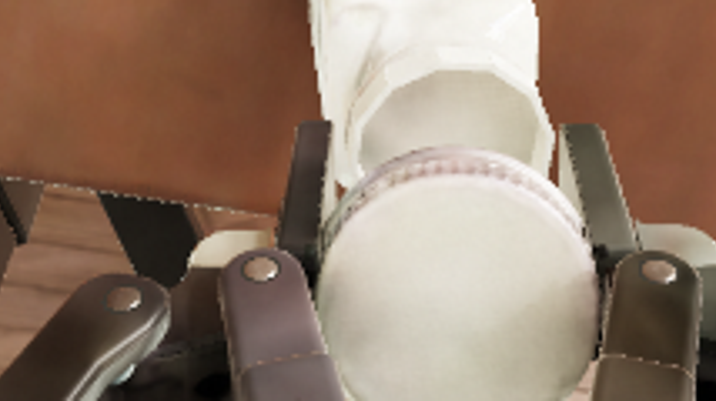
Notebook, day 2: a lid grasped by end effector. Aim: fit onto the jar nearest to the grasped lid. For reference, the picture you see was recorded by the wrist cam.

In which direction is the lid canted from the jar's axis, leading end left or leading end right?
Right
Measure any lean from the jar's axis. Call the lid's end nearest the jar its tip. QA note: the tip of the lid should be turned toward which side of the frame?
Left
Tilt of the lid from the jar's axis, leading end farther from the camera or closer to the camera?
Farther
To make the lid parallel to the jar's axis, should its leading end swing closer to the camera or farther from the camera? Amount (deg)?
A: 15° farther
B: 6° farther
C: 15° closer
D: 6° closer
C
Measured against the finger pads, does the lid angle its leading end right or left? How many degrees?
Left, 1°
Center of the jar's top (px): [452, 154]
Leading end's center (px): [453, 283]
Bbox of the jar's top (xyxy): [349, 61, 553, 241]
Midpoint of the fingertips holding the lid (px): [448, 161]
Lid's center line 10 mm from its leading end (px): [457, 311]
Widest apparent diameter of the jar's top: 206 px
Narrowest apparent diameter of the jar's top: 177 px
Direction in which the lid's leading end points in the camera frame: [0.01, -0.10, 0.99]
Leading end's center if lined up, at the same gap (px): [490, 277]
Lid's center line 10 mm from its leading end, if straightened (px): [464, 326]
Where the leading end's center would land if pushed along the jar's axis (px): [421, 159]
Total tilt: 15°
